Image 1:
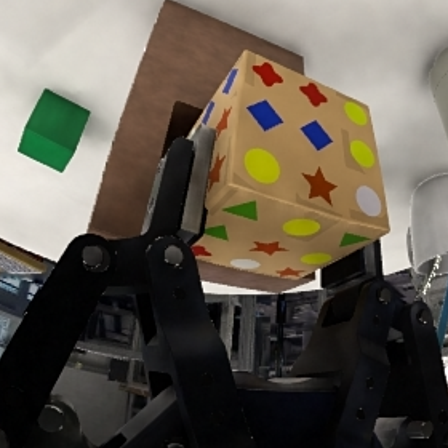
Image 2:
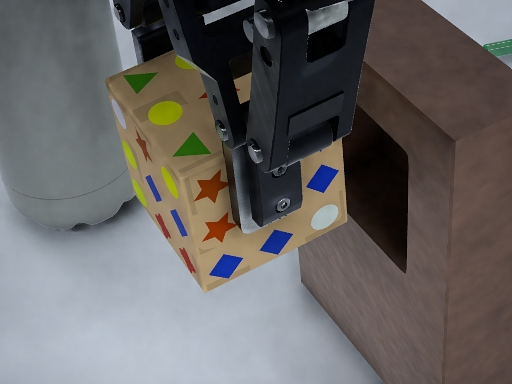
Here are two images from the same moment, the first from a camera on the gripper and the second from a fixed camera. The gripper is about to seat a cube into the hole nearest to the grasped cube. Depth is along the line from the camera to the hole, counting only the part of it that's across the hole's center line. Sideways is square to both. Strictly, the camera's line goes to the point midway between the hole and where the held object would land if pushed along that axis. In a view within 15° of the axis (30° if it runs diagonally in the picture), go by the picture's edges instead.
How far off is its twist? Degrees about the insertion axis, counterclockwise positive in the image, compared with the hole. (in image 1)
-1.6

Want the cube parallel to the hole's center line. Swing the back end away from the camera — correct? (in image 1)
no

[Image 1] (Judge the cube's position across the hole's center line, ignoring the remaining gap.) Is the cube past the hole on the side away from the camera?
No

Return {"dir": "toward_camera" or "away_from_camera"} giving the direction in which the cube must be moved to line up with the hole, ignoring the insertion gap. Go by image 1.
{"dir": "away_from_camera"}
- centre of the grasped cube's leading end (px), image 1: (238, 208)
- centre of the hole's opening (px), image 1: (221, 164)
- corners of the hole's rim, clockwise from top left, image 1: (173, 98), (274, 135), (273, 233), (151, 201)
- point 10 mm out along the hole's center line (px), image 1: (229, 155)
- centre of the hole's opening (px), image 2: (358, 168)
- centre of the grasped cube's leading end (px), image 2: (302, 118)
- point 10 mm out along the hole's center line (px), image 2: (334, 179)
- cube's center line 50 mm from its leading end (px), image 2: (166, 181)
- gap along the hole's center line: 20 mm
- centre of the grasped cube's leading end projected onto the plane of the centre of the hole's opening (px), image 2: (353, 96)
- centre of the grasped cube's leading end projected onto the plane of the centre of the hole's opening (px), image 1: (218, 224)

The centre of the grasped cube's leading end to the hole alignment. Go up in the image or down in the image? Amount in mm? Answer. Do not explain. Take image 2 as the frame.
down, 23 mm
